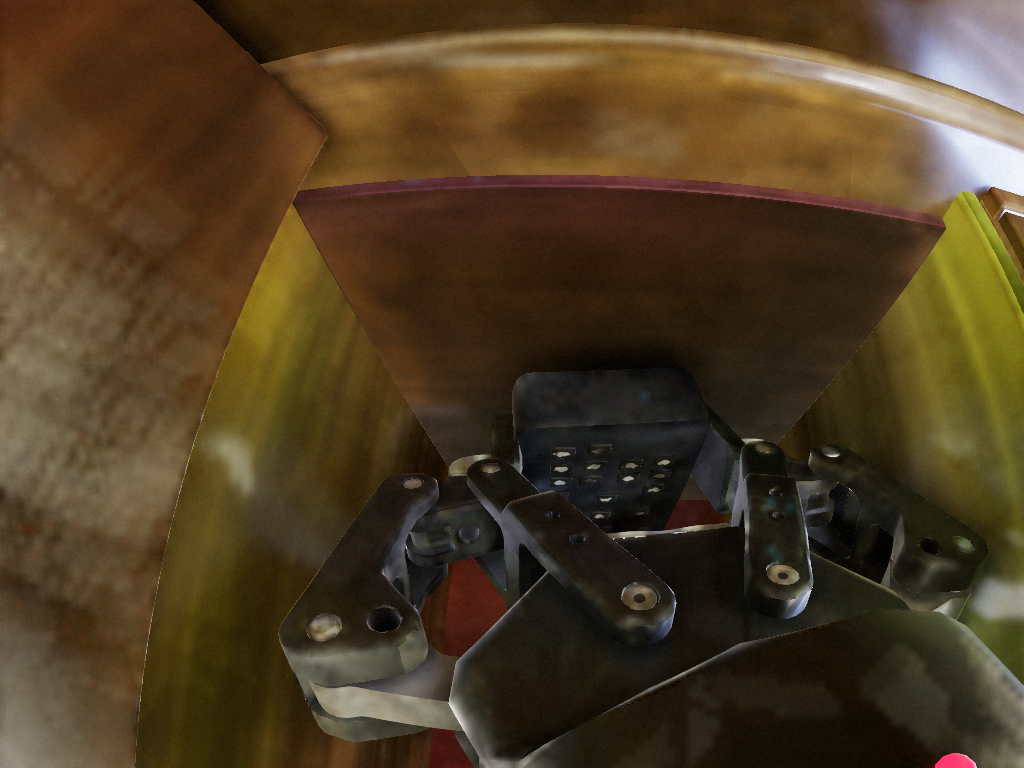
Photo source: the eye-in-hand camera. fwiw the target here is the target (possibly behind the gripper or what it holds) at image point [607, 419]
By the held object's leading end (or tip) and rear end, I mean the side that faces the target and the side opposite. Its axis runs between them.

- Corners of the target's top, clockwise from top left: (288, 201), (950, 227), (722, 500), (462, 490)
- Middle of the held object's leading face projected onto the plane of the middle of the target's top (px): (587, 430)
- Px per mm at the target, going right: 2.5
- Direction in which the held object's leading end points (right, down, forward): [-0.04, -0.73, 0.68]

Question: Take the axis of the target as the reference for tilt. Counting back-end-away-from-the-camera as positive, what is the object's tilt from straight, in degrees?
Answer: -14 degrees

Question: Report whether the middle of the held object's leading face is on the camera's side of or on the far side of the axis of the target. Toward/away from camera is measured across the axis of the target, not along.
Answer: Far side

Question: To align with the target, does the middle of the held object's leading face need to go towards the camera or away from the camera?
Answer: Towards
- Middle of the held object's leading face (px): (585, 482)

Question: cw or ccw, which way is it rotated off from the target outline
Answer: cw

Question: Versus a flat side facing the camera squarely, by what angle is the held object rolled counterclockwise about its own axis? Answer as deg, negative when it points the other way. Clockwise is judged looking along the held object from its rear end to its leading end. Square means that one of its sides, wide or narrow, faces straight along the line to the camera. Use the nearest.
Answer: -10
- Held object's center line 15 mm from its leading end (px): (589, 515)
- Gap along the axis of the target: 23 mm

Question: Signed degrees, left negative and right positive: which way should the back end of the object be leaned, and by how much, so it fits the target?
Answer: -9°

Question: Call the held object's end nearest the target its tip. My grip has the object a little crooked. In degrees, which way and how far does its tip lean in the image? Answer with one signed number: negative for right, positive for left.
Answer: 9°
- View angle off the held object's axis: 59°
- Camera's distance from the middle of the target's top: 20.7 cm
